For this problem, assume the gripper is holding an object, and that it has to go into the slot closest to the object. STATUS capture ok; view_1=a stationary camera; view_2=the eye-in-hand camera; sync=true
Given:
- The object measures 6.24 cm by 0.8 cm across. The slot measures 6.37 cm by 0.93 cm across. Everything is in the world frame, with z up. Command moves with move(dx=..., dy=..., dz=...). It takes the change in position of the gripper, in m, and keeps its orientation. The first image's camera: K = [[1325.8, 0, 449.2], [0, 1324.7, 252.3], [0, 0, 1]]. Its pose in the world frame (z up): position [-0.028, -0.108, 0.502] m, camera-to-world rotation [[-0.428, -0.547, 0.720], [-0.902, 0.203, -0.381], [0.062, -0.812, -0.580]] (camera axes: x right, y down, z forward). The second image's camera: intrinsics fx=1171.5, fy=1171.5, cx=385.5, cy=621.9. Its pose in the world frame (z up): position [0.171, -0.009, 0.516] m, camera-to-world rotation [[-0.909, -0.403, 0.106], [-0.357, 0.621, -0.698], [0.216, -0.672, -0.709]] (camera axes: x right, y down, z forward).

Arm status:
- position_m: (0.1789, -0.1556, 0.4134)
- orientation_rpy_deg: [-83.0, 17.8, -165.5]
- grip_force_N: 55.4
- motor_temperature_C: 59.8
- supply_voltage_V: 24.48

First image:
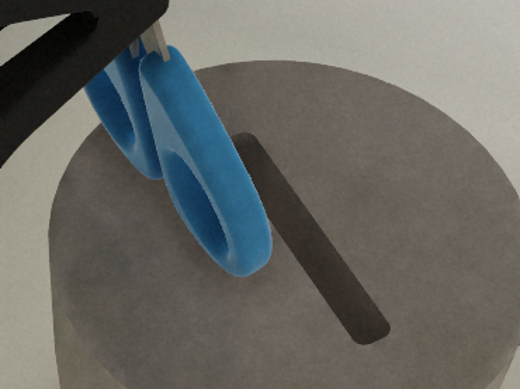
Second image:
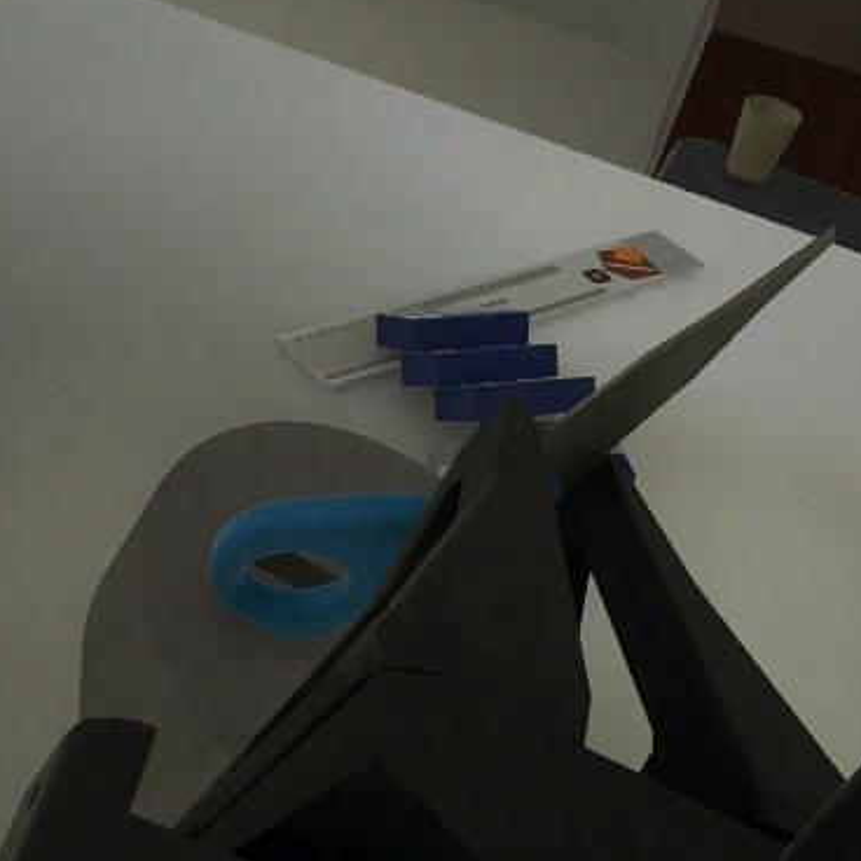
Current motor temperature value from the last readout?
59.8 C

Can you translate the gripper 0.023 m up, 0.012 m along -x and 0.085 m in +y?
move(dx=-0.0120, dy=0.0850, dz=0.0230)
